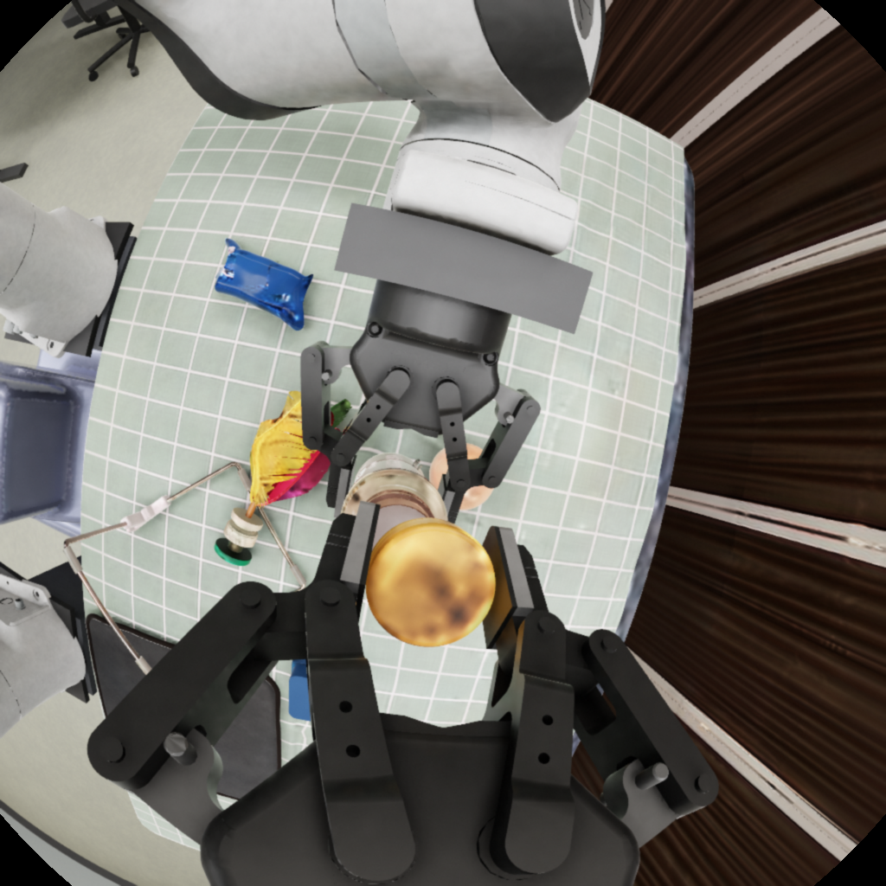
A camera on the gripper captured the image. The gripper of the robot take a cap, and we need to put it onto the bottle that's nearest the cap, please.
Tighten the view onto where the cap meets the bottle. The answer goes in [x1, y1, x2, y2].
[340, 460, 540, 660]
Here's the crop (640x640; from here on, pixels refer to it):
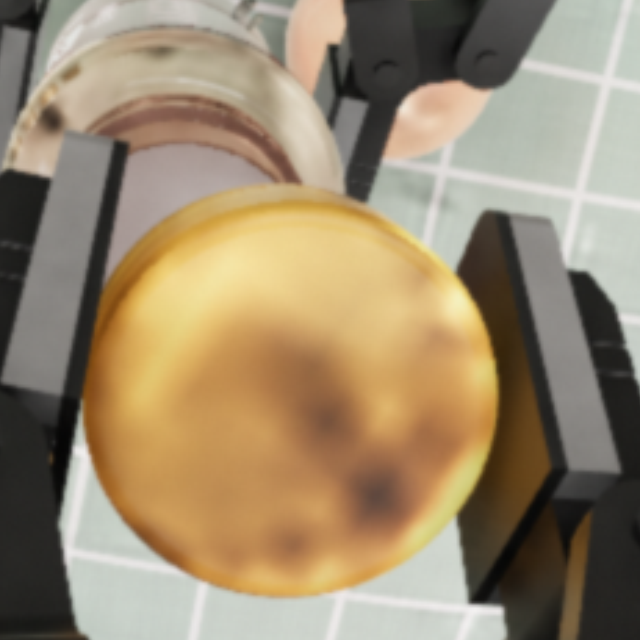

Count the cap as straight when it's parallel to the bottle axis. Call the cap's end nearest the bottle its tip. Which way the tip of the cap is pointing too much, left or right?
It points too much to the left.

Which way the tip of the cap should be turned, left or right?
It should be turned to the right.

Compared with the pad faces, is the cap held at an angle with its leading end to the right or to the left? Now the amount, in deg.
0°

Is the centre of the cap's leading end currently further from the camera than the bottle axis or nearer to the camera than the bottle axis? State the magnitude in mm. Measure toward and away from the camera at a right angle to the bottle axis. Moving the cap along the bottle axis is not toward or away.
Further, 2.2 mm

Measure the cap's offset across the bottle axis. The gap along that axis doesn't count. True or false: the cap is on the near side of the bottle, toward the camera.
False

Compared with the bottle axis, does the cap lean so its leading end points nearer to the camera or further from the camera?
Further

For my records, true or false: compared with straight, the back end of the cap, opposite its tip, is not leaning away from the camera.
True

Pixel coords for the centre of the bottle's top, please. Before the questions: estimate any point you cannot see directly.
[182, 271]

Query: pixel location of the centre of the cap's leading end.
[276, 371]

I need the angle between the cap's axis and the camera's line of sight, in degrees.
15°

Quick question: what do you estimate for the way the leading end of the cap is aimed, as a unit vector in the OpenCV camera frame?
[-0.15, 0.10, 0.98]

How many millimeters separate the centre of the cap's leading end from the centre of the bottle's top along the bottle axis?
34.4 mm

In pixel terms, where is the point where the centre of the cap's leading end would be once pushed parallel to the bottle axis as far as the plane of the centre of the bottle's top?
[250, 276]

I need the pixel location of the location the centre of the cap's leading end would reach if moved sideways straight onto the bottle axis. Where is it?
[190, 365]
